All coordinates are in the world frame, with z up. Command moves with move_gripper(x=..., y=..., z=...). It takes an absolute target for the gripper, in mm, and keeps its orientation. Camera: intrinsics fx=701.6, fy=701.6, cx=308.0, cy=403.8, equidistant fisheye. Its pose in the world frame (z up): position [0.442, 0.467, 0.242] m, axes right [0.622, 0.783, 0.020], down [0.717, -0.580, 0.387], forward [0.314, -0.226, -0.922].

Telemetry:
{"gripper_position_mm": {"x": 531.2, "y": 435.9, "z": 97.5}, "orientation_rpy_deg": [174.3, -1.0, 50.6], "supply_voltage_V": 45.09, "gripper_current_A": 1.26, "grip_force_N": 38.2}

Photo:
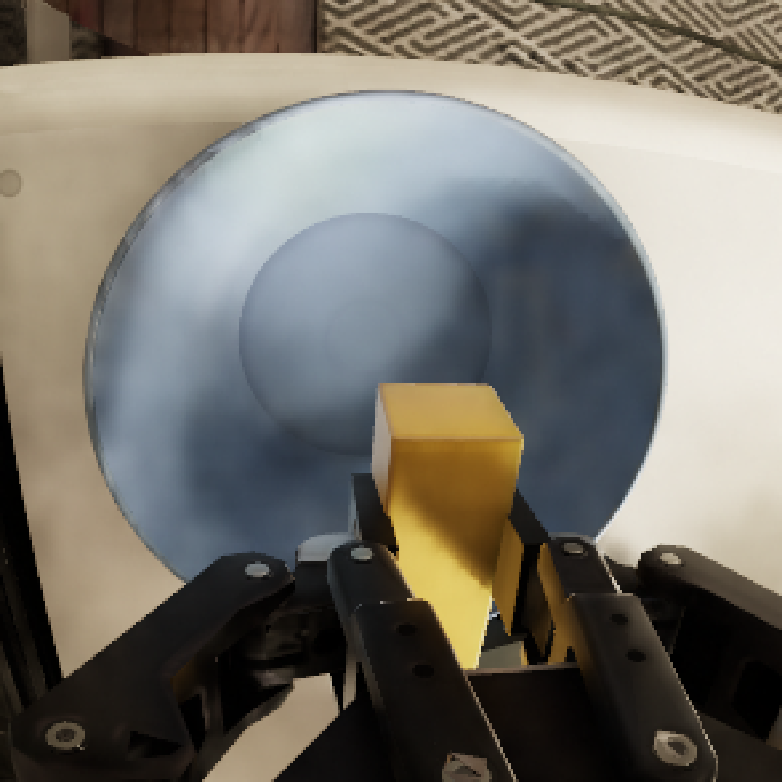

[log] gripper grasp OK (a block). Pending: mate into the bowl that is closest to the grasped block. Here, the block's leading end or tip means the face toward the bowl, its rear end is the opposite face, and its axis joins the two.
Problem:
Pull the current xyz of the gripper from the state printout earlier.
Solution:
{"x": 531.2, "y": 435.9, "z": 97.5}
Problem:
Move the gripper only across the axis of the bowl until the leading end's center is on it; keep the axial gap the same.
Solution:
move_gripper(x=510.7, y=445.4, z=97.5)
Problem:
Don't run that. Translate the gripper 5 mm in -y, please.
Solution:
move_gripper(x=531.2, y=430.9, z=97.5)
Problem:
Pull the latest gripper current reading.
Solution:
1.26 A
